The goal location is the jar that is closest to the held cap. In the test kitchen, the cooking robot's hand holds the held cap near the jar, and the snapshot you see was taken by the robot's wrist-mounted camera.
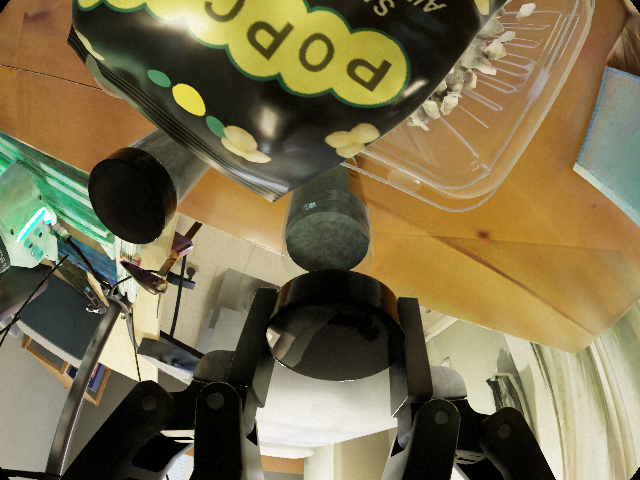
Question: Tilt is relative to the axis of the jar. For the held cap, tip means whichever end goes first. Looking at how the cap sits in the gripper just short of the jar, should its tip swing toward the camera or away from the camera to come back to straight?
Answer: Its tip should swing 6.3° toward the camera.
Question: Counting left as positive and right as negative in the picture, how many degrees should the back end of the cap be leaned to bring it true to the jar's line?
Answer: -4.1°
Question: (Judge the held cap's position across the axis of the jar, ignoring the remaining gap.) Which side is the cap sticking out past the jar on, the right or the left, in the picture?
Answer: right
